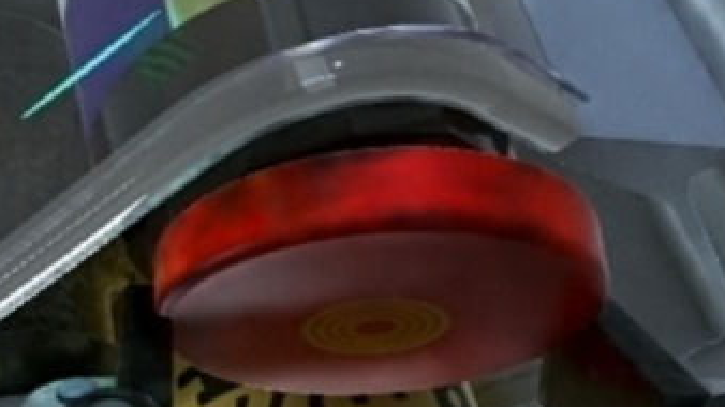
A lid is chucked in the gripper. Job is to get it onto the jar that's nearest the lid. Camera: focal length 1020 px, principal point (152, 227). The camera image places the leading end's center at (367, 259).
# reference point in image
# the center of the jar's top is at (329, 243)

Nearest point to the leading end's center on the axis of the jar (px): (343, 285)
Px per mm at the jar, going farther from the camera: 2.8
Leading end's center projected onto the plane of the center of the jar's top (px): (352, 216)
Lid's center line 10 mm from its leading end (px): (374, 321)
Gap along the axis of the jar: 8 mm

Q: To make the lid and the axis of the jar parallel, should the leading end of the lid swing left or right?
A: Left

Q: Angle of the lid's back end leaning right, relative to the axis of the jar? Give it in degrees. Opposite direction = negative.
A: -12
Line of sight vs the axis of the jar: 63°
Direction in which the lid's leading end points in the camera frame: [0.01, -0.88, 0.47]
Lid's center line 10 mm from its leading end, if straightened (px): (389, 318)

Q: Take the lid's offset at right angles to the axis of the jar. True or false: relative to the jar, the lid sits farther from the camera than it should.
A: False

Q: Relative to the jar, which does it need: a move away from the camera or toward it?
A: away
